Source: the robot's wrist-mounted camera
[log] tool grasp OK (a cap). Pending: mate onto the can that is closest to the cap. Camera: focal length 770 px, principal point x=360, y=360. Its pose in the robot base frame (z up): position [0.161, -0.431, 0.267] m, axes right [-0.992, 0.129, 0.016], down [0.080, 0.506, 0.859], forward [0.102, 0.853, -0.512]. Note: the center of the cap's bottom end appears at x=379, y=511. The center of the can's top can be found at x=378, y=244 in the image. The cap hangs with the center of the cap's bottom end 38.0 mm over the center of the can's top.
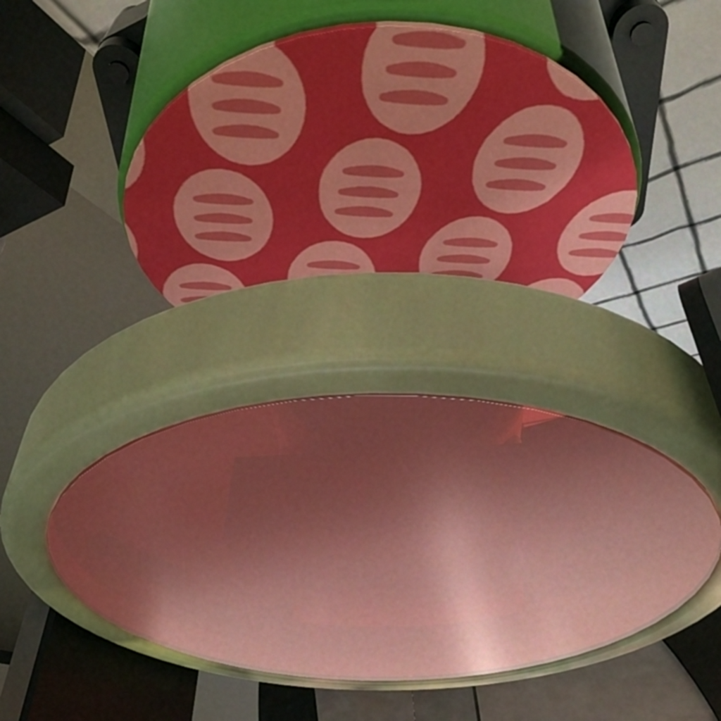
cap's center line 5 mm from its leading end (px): x=379, y=556
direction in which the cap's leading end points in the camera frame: [0.01, -0.78, 0.63]
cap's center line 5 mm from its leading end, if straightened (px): x=380, y=558
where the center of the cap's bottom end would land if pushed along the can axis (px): x=371, y=231
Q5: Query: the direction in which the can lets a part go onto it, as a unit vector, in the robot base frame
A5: [0.00, 0.00, -1.00]
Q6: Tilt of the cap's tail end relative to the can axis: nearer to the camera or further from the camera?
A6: nearer
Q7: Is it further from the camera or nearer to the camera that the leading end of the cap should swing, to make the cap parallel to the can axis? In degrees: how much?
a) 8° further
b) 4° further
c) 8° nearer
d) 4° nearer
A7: c
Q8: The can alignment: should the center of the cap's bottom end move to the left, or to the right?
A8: right
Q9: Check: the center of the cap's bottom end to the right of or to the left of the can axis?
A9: left
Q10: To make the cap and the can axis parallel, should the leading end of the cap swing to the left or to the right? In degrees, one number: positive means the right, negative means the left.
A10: -1
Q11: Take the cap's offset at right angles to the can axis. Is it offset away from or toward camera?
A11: Toward
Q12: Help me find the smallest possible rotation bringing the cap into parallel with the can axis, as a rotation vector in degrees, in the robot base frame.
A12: [-8, -1, 0]
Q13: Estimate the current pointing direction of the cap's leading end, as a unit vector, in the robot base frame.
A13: [-0.01, 0.14, -0.99]
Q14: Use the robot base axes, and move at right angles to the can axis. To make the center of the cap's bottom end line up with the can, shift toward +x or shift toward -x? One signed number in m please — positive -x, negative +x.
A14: 0.001
